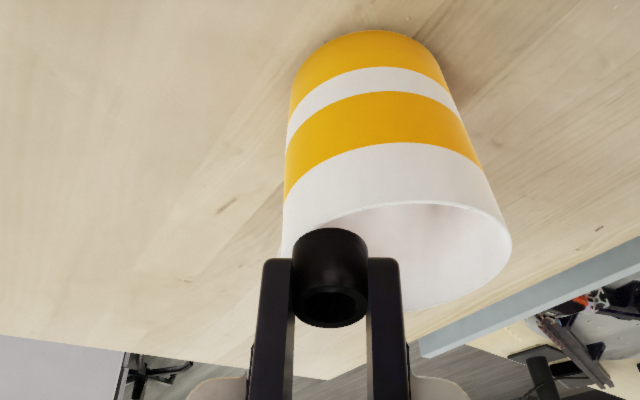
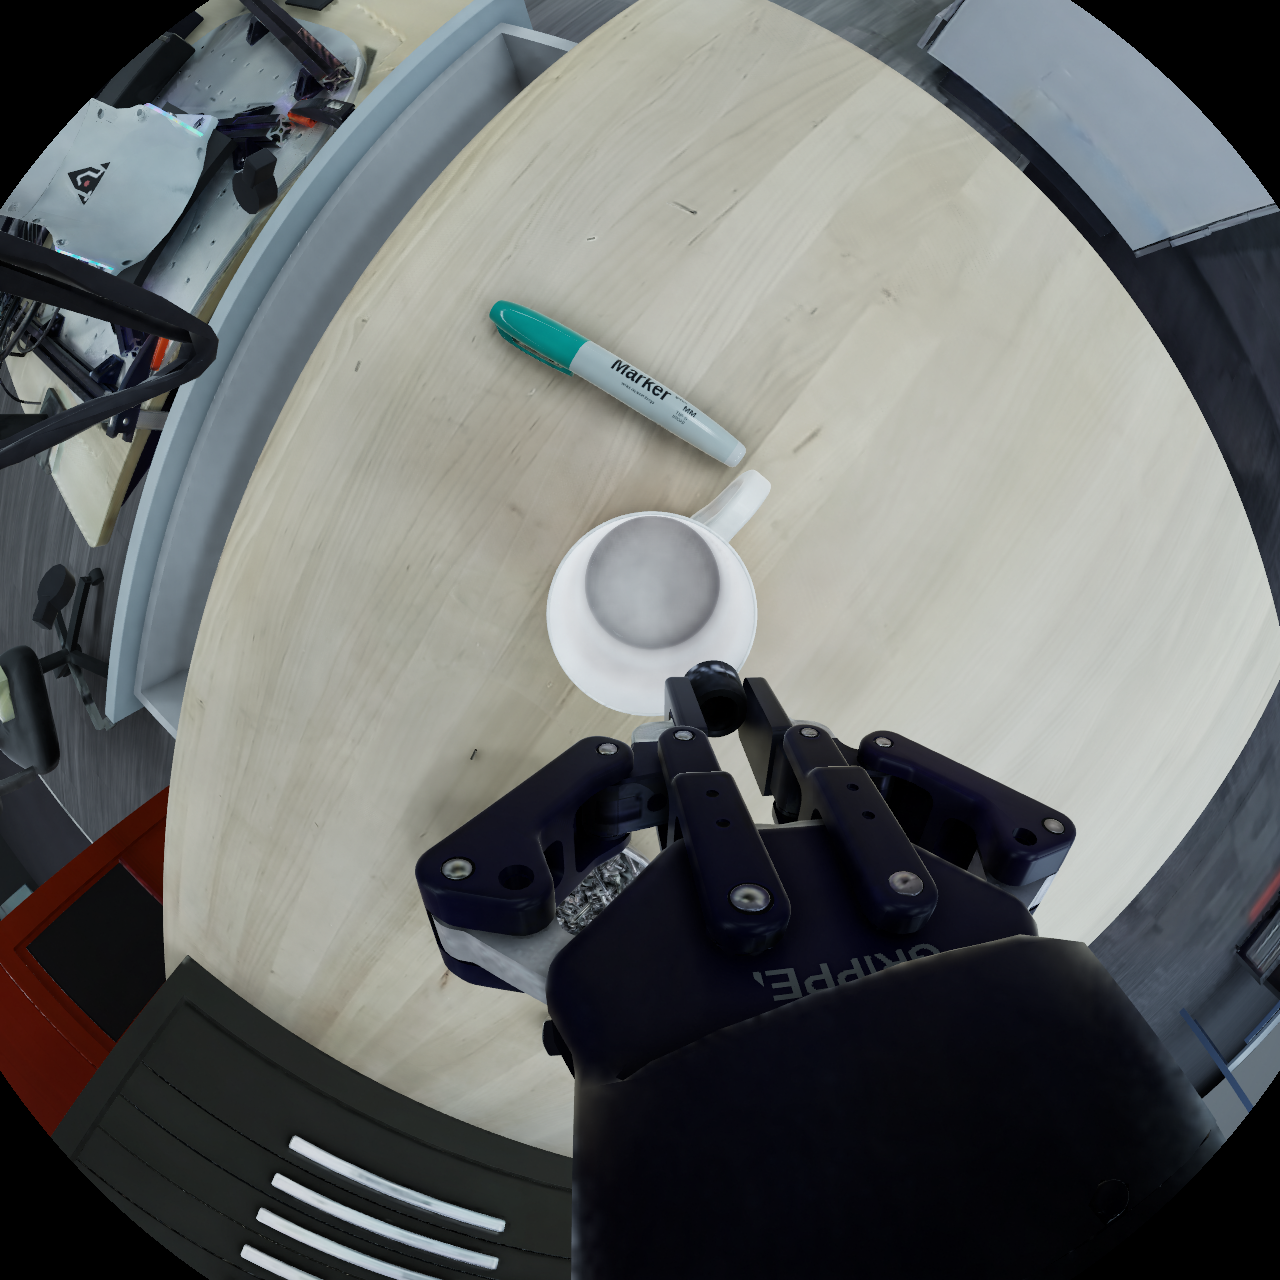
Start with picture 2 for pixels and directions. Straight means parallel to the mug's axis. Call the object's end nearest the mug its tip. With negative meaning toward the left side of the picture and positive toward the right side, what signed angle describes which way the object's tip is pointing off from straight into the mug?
-2°

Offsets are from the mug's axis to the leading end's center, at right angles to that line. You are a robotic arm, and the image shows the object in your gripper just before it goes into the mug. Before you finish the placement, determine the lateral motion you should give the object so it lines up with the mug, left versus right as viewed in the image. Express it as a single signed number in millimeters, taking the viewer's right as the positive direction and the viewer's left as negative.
-16 mm

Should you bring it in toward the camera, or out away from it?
In toward the camera

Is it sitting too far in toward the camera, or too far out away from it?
Too far out away from it

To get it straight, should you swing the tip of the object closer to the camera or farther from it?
farther
